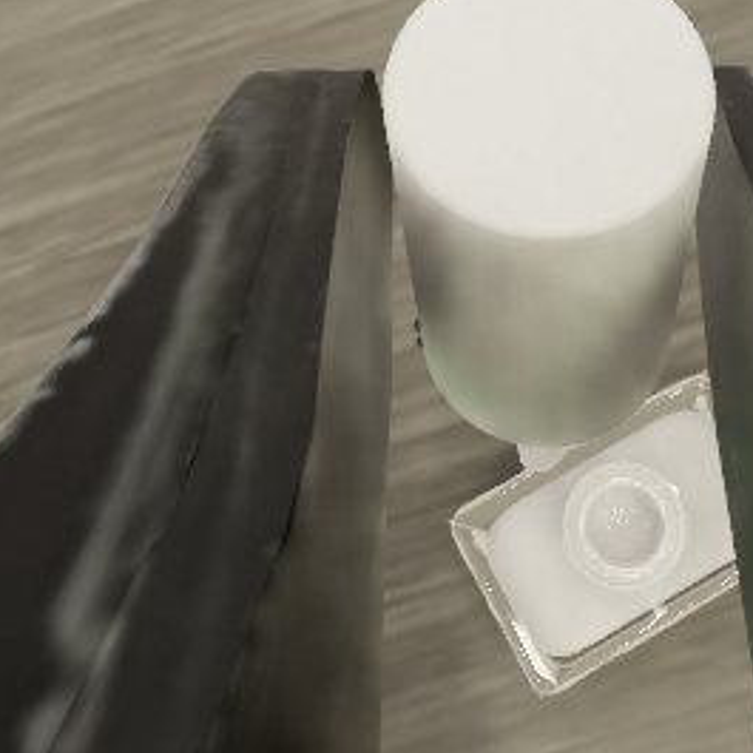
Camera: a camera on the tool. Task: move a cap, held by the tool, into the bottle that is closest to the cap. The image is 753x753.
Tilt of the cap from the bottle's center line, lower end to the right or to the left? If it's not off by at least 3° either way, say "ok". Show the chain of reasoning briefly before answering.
Lower end at (543, 458)
50 mm back along its center line: (547, 156)
If it were straight, that would be at (482, 384)
The difference has a component of 65.2 px to the right
At about 20.1 px/mm, that's 65.2 / 20.1 = 3.2 mm
Its rear end leans asin(3.2 / 50) = 4° that way, so its lower end points to the left
So: Left

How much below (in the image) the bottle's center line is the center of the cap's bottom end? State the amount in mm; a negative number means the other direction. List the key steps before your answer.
Lower end at (543, 458), bottle at (623, 525)
Gap along the axis ≈ 26.7 mm
Pushed straight in, it lands at (560, 477)
Its miss has a component of 47.8 px toward the top of the picture
Scale that way ≈ 11.08 px/mm
Offset = 47.8 / 11.08 = 4.3 mm
So: -4.3

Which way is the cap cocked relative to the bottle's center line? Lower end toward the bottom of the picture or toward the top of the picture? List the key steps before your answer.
Lower end at (543, 458)
50 mm back along its center line: (547, 156)
If it were straight, that would be at (482, 384)
The difference has a component of 232.6 px toward the top of the picture
At about 20.03 px/mm, that's 232.6 / 20.03 = 11.6 mm
Its rear end leans asin(11.6 / 50) = 13° that way, so its lower end points toward the bottom of the picture
So: Down

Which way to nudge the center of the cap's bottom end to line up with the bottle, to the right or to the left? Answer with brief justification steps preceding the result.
Lower end at (543, 458), bottle at (623, 525)
Gap along the axis ≈ 26.7 mm
Pushed straight in, it lands at (560, 477)
Its miss has a component of 62.4 px to the left
Scale that way ≈ 10.62 px/mm
Offset = 62.4 / 10.62 = 5.9 mm
So: Right

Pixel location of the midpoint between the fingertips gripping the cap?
(537, 36)

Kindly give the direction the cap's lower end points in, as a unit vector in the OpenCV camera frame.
[0.04, 0.55, 0.84]

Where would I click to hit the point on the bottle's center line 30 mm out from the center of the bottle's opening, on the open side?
(620, 513)

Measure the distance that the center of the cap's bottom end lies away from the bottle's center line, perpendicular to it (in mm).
7.3
